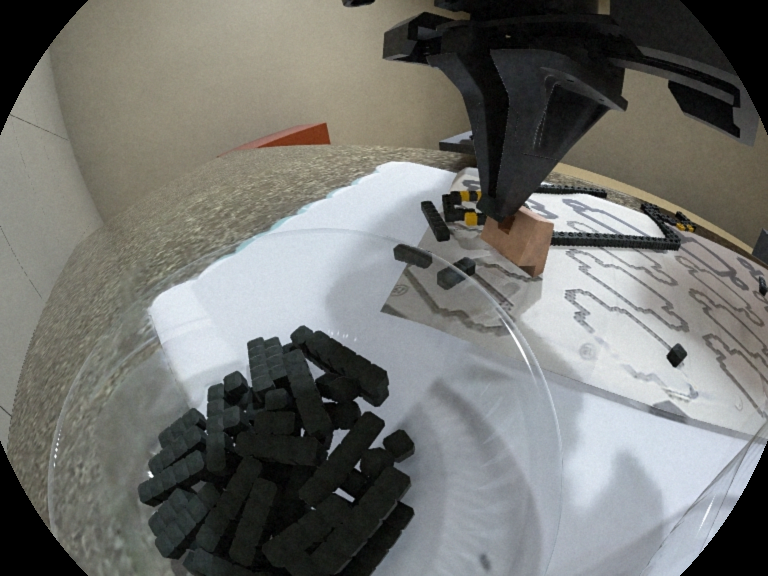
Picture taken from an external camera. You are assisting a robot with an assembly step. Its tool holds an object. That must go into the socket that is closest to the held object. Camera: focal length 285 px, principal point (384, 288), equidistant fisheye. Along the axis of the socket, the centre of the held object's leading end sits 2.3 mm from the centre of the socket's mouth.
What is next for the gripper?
Swing the object's tail end 15° toward the bottom of the picture, pivoting on its leading end. Twist it 3° counterclockwise, as seen from its tail end. Shift the object 3.7 mm toward the bottom of the picture and 1.7 mm to the near side. Then guide it straight in.
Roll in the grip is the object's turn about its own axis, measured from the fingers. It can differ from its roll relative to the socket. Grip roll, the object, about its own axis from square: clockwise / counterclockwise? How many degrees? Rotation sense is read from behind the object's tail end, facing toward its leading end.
1° clockwise
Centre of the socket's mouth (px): (505, 221)
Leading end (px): (501, 213)
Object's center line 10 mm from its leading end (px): (489, 206)
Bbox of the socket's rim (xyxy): [497, 210, 515, 234]
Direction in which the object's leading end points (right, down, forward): [0.82, 0.16, 0.55]
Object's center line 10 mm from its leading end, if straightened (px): (488, 211)
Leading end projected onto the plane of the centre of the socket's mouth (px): (503, 214)
